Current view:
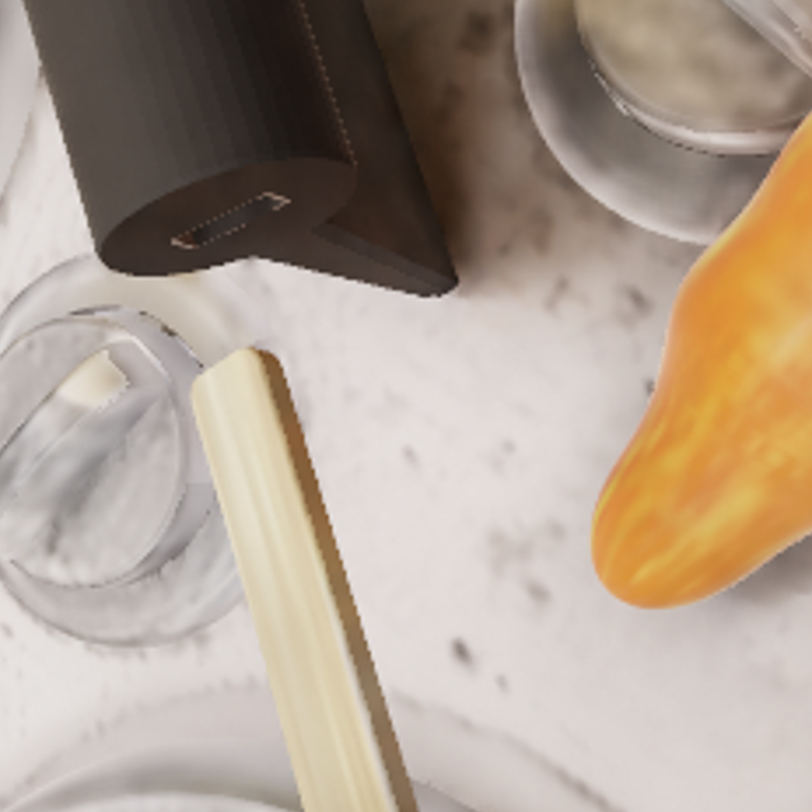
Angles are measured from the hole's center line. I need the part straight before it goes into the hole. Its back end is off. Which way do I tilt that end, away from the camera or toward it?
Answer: Away from the camera.
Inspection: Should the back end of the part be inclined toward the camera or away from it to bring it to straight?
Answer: The back end should be inclined 12° away from the camera.
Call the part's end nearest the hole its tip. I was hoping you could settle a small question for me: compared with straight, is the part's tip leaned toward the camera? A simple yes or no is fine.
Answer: No
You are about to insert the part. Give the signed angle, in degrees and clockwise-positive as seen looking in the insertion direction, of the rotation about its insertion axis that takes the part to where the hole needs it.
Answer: +10°
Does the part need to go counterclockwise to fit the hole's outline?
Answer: No
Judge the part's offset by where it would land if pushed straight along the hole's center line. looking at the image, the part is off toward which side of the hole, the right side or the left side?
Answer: the left side
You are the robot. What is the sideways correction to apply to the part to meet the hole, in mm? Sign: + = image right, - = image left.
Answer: +3.6 mm
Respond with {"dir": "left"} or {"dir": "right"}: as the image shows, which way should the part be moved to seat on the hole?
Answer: {"dir": "right"}
